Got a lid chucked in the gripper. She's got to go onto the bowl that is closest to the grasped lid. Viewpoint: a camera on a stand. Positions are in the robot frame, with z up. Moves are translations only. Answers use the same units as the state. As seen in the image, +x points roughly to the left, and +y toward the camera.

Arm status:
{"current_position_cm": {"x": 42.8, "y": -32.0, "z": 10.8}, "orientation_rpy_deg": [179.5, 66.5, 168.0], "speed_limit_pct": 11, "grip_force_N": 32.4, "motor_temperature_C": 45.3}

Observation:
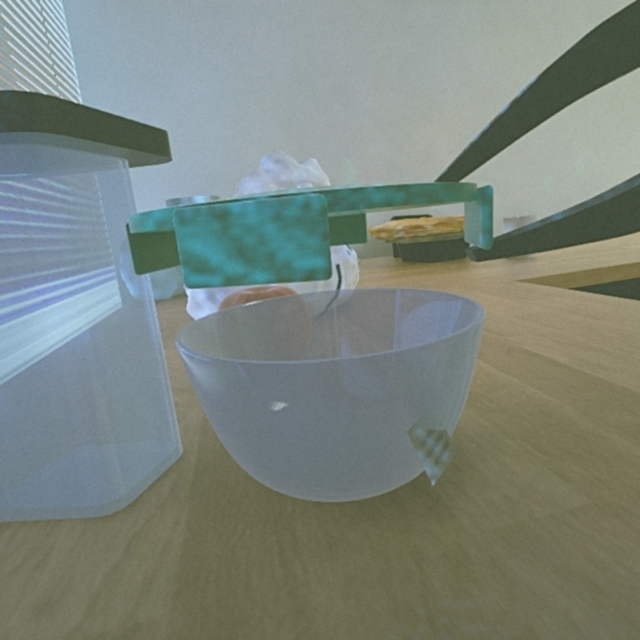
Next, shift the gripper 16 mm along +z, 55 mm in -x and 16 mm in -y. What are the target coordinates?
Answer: {"x": 37.3, "y": -33.6, "z": 12.4}
